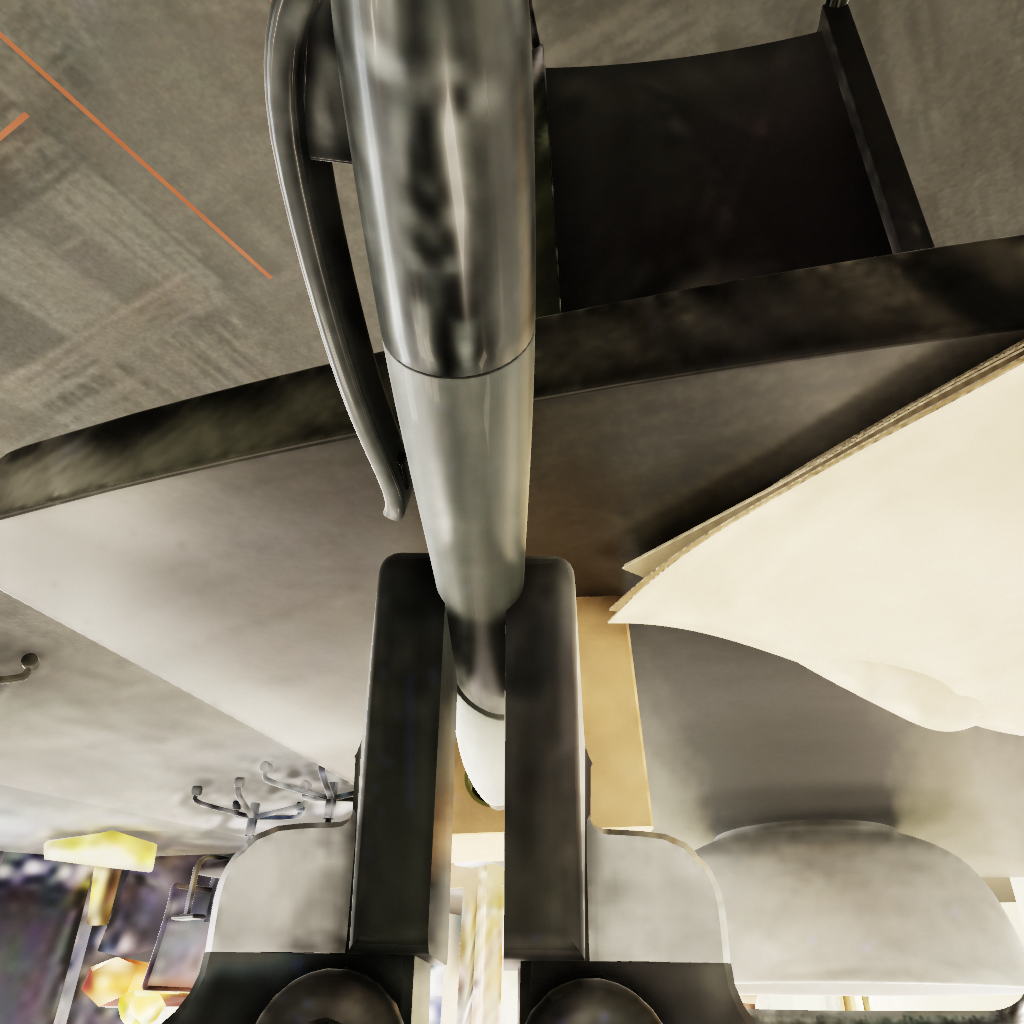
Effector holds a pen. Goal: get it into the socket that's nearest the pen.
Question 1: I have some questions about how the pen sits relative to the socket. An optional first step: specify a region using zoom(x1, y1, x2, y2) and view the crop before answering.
zoom(410, 750, 590, 930)
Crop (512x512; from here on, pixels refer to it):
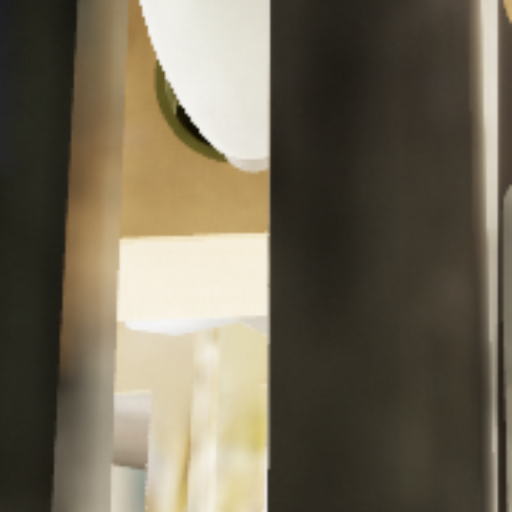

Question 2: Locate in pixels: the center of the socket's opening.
[239, 75]

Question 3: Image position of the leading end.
[253, 141]

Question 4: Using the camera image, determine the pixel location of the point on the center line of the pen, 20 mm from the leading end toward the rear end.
[244, 41]

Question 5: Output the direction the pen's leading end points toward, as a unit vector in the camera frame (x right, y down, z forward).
[0.01, 0.58, 0.82]

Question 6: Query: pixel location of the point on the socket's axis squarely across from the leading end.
[237, 52]

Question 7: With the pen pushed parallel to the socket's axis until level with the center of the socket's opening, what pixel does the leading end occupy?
[255, 161]

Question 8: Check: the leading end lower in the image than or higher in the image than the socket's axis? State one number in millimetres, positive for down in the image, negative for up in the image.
+6

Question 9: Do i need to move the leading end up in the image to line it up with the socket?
yes

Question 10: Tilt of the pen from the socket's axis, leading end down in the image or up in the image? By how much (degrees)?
down, 3°
